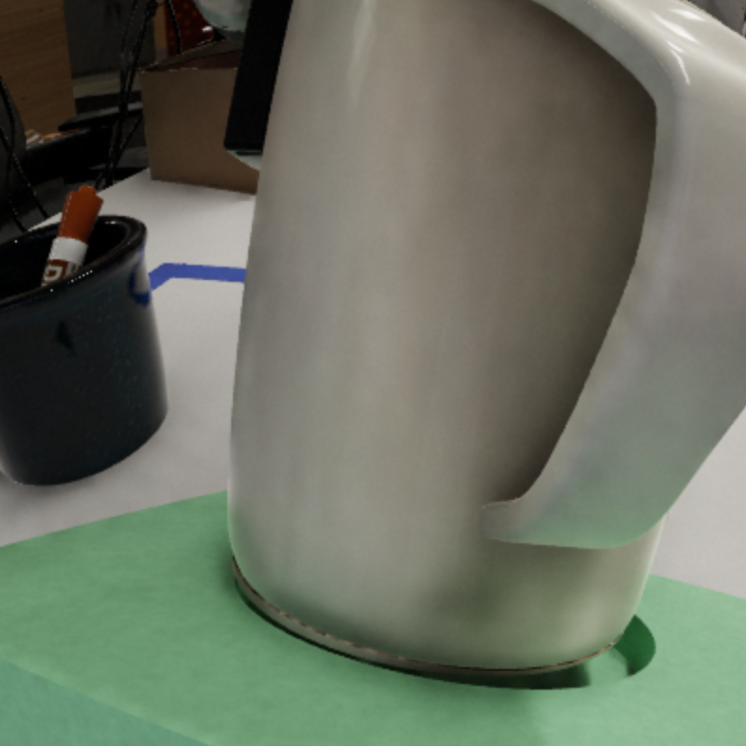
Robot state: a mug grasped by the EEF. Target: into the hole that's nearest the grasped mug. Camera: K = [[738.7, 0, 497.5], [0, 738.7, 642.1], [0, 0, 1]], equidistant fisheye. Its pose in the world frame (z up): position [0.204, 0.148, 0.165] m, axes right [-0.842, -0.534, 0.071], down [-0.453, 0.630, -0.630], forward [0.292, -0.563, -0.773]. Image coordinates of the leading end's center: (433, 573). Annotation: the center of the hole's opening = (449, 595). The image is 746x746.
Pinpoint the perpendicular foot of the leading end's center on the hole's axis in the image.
(453, 573)

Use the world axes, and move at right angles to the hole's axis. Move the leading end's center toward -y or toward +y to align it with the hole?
-y

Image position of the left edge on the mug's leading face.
(242, 542)

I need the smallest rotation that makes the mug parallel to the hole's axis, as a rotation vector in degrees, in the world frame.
[6, 3, 1]

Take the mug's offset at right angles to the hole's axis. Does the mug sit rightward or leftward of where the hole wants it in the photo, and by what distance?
Leftward, 3.8 mm

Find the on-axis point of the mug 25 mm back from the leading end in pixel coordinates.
(454, 446)

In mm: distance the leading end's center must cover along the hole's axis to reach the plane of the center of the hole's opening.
4.6 mm

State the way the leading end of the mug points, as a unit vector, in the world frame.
[-0.11, 0.39, -0.91]

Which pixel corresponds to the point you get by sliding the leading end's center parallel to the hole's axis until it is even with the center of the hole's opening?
(429, 595)

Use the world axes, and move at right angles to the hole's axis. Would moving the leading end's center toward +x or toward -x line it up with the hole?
-x

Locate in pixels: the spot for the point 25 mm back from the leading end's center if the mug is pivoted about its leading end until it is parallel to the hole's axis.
(456, 444)

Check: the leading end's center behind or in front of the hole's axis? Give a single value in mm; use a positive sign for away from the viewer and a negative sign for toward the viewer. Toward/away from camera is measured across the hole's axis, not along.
-2.6

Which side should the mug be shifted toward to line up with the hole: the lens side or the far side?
the far side

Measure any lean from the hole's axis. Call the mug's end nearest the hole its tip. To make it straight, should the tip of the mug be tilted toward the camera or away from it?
The tip should be tilted 7° toward the camera.

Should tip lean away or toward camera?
toward

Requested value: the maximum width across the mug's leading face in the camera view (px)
398

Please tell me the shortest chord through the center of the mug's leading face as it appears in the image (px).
160

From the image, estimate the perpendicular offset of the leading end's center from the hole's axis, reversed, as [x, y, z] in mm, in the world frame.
[-2.1, -3.7, -1.7]

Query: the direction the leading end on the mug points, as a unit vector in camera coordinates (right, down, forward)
[-0.18, 0.87, 0.45]

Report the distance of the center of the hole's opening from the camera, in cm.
14.5 cm
